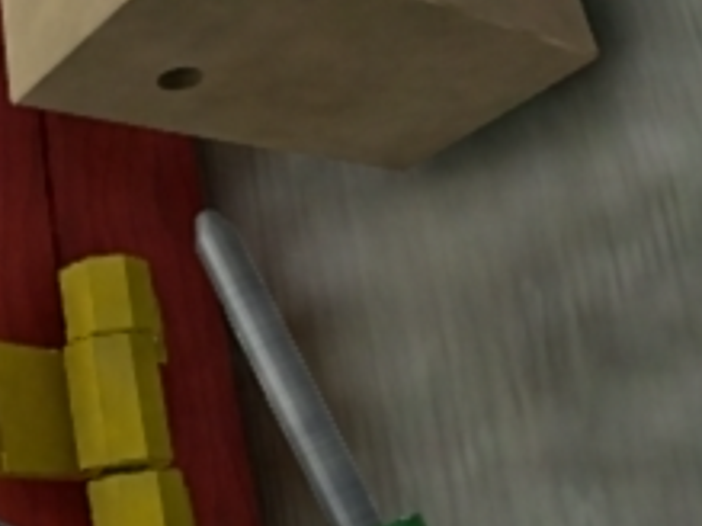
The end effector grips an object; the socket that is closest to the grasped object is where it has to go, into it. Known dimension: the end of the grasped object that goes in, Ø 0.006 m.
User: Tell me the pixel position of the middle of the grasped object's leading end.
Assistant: [205, 214]

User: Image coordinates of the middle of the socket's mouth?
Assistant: [180, 78]

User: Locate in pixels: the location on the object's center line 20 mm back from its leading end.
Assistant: [267, 344]

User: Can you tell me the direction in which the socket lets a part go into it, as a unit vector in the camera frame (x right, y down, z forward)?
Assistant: [-0.19, -0.89, 0.42]

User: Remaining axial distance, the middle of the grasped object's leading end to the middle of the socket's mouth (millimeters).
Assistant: 18.7 mm

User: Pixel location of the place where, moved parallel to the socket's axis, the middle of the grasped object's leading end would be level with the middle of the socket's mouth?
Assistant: [183, 92]

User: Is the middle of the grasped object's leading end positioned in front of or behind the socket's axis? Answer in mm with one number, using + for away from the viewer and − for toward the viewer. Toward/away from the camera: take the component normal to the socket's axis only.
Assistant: 4.3

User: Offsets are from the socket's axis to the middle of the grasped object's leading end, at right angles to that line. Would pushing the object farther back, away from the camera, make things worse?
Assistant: Yes

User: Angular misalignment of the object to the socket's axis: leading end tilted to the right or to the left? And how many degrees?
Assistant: 14.3° left

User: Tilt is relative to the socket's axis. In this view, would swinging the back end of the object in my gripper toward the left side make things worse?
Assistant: No
